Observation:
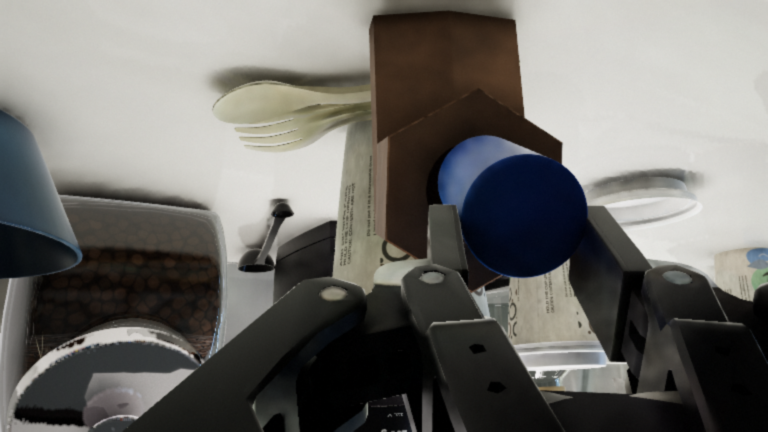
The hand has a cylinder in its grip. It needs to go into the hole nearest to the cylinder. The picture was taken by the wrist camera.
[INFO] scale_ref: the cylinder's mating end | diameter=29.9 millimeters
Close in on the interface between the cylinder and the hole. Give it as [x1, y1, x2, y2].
[370, 60, 580, 270]
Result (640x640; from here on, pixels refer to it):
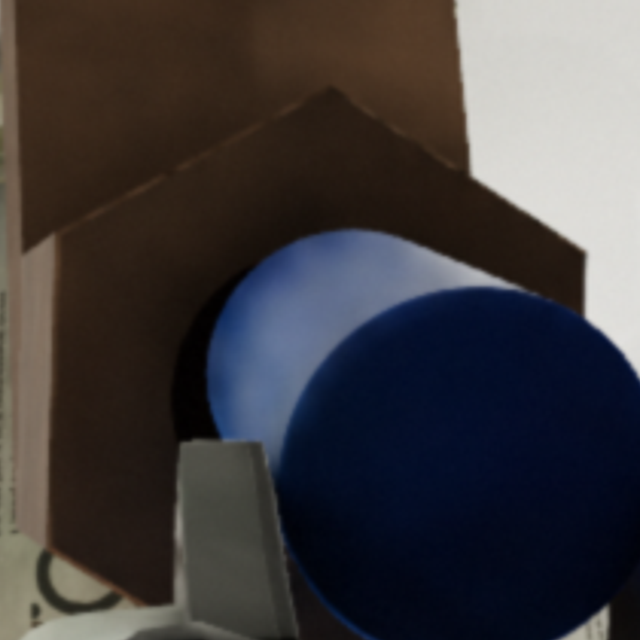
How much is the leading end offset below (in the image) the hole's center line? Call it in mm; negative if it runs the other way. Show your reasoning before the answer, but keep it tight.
Leading end at [347, 371], hole at [321, 399]
Gap along the axis ≈ 5.4 mm
Pushed straight in, it lands at [334, 372]
Its miss has a component of 26.9 px toward the top of the picture
Scale that way ≈ 9.28 px/mm
Offset = 26.9 / 9.28 = 2.9 mm
So: -2.9
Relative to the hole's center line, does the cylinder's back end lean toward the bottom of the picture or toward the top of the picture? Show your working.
Leading end at [347, 371]
50 mm back along its center line: [444, 458]
If it were straight, that would be at [502, 364]
The difference has a component of 94.2 px toward the bottom of the picture
At about 12.33 px/mm, that's 94.2 / 12.33 = 7.6 mm
Its back end leans asin(7.6 / 50) = 9° that way, so its leading end points toward the top of the picture
So: down
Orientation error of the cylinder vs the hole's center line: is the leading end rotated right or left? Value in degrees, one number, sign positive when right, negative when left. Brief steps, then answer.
Leading end at [347, 371]
50 mm back along its center line: [444, 458]
If it were straight, that would be at [502, 364]
The difference has a component of 54.6 px left
At about 11.99 px/mm, that's 54.6 / 11.99 = 4.6 mm
Its back end leans asin(4.6 / 50) = 5° that way, so its leading end points right
So: 5
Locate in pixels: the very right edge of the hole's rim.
[468, 399]
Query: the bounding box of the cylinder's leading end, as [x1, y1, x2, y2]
[206, 229, 488, 509]
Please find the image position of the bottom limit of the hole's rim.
[320, 550]
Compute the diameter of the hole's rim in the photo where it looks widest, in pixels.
302
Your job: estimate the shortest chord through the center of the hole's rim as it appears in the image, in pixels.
295
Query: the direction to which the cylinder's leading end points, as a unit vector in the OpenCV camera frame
[-0.01, -0.19, 0.98]
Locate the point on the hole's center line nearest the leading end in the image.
[333, 399]
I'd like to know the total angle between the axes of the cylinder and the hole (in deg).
10
